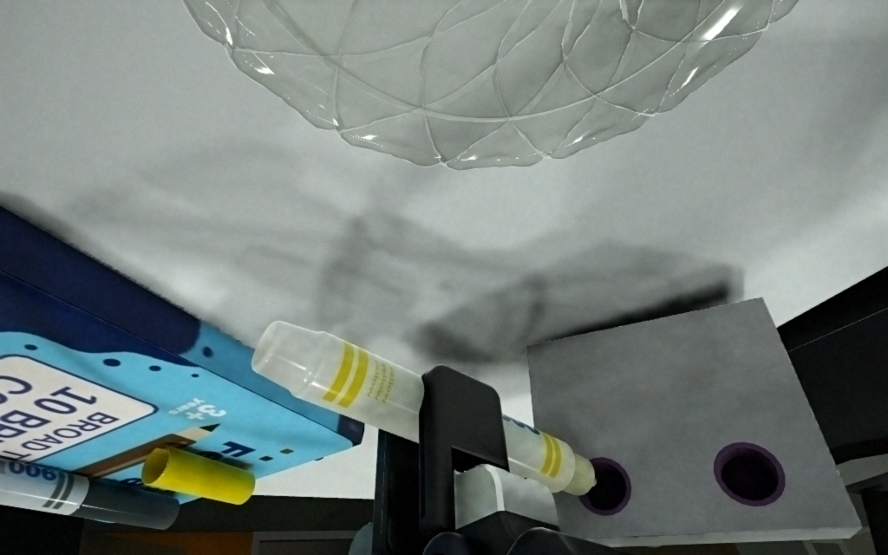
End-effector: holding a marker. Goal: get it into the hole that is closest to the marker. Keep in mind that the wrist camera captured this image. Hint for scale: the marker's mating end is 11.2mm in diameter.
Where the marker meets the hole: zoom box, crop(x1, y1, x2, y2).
crop(510, 385, 680, 555)
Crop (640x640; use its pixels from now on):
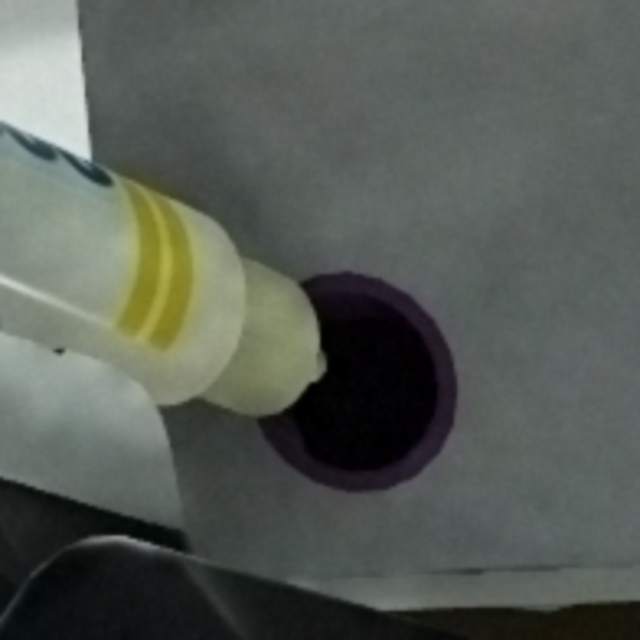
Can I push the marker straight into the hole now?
Not yet. Tilt the marker's tail end 22° right and 5° down in the image, pivoting on its leading end. Shift the marker 1 mm up in the image. Then push it straight in.
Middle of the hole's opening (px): [348, 378]
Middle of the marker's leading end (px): [317, 366]
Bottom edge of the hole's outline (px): [365, 471]
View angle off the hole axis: 15°
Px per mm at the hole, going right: 11.4
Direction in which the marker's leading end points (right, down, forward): [0.75, 0.46, 0.47]
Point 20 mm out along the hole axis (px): [294, 328]
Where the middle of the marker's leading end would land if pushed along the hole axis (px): [350, 395]
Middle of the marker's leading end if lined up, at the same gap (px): [316, 348]
